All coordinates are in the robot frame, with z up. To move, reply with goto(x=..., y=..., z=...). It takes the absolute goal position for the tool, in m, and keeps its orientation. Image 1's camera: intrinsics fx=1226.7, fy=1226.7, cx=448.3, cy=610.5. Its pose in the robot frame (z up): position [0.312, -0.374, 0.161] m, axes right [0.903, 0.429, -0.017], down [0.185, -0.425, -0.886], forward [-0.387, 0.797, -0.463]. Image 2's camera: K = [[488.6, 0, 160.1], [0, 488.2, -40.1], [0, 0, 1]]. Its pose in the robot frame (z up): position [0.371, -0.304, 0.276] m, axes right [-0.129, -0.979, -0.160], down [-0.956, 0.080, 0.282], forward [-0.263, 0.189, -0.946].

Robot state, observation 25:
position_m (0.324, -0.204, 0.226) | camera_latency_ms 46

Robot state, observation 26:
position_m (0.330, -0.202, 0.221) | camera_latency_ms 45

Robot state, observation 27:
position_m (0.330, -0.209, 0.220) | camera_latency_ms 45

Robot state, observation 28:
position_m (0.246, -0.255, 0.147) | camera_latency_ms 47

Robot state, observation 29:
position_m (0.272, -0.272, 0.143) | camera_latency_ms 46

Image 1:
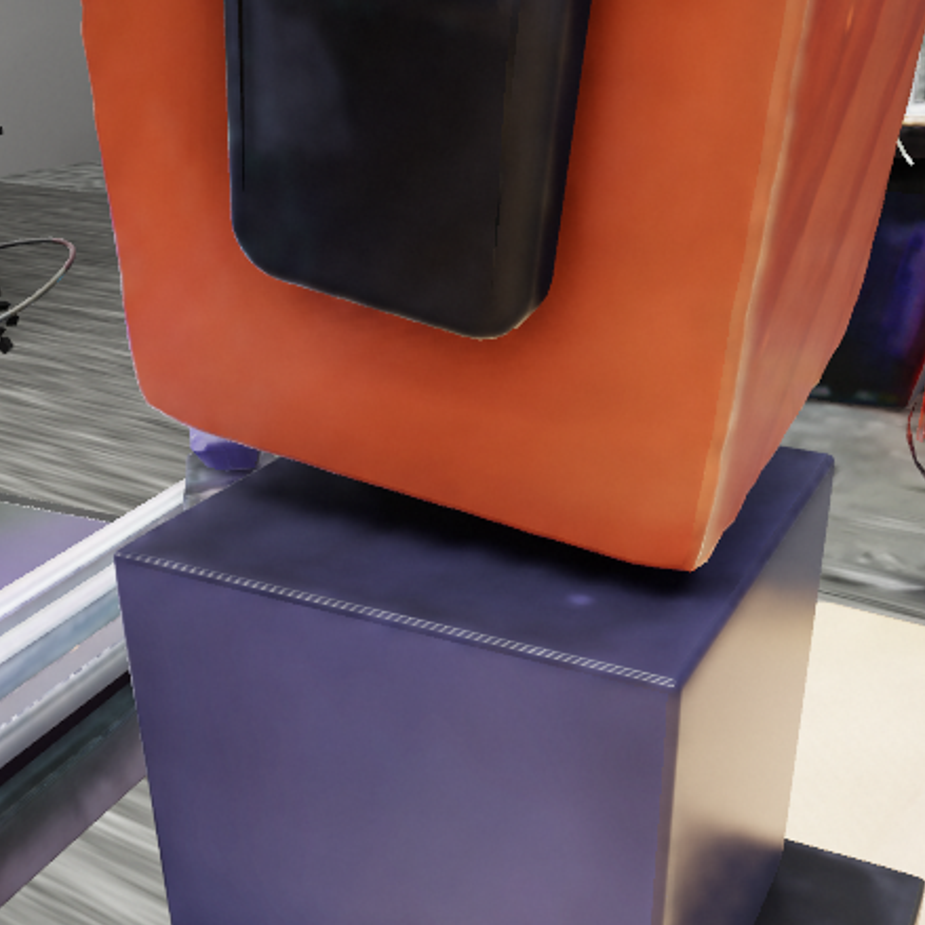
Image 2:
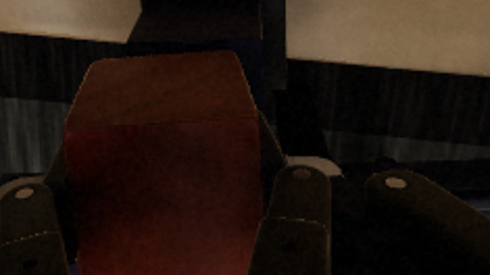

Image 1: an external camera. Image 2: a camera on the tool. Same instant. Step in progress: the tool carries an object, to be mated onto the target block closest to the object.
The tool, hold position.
goto(x=0.272, y=-0.272, z=0.143)
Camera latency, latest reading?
46 ms
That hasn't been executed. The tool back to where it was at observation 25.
goto(x=0.324, y=-0.204, z=0.226)
